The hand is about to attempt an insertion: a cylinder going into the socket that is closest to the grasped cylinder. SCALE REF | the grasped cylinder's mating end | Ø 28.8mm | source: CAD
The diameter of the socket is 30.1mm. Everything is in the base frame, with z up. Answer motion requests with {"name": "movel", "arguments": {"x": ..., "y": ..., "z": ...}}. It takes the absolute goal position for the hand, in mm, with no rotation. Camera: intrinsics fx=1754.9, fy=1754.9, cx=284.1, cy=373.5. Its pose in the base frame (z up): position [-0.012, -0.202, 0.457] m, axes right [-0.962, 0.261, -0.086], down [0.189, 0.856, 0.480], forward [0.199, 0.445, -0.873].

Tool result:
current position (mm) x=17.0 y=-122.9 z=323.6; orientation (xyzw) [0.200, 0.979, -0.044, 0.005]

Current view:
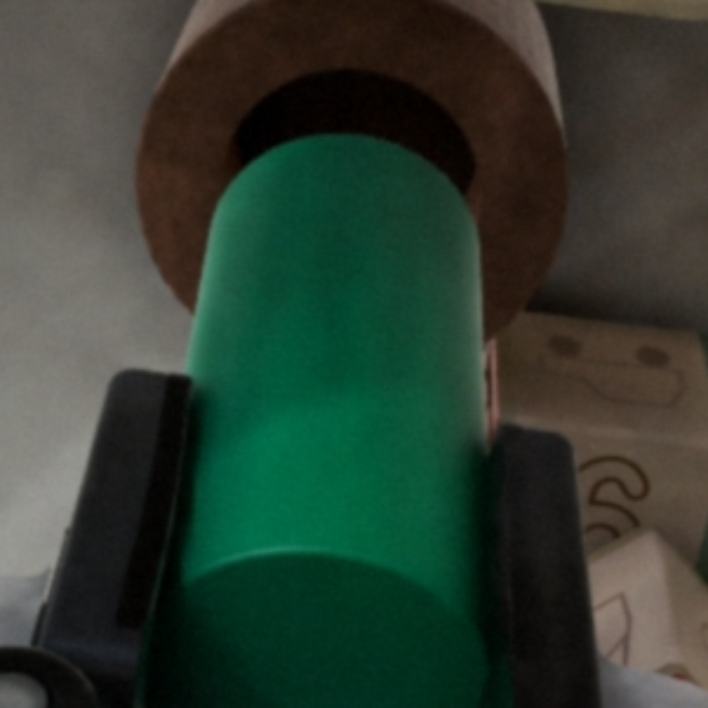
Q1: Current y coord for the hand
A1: -122.9 mm

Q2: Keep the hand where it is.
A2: {"name": "movel", "arguments": {"x": 17.0, "y": -122.9, "z": 323.6}}

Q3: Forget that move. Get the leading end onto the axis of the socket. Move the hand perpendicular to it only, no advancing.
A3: {"name": "movel", "arguments": {"x": 17.4, "y": -122.3, "z": 323.6}}
